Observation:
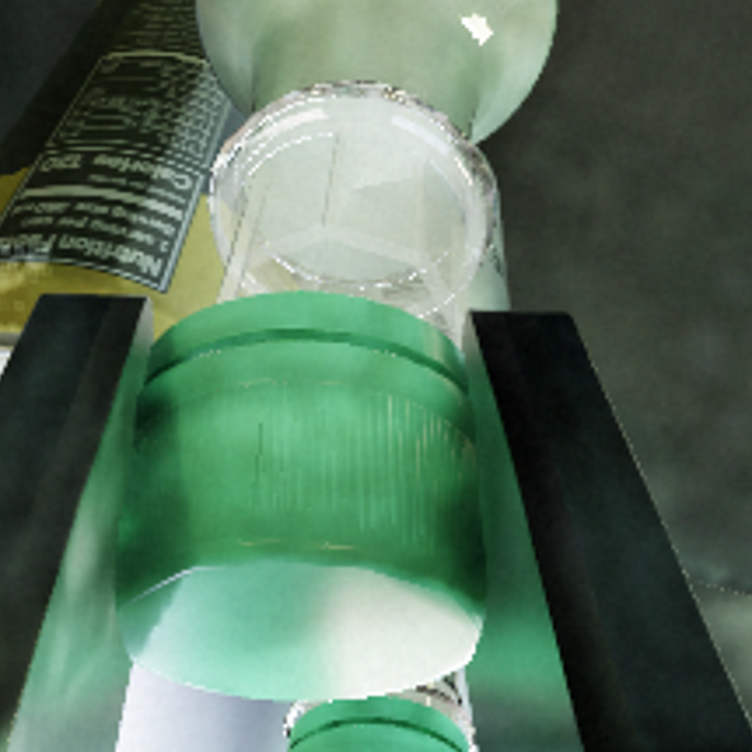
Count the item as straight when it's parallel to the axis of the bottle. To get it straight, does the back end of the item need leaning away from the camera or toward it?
Toward the camera
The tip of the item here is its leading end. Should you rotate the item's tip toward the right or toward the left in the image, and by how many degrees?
Toward the right, 5°
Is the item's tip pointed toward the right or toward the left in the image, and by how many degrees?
Toward the left, 5°
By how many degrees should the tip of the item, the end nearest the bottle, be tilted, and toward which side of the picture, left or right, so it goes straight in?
5° to the right
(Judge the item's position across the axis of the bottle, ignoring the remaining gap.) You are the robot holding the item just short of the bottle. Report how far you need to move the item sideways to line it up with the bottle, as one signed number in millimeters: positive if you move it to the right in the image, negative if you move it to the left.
+1.7 mm
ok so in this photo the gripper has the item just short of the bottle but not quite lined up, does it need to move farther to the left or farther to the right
farther to the right
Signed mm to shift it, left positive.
-1.7 mm
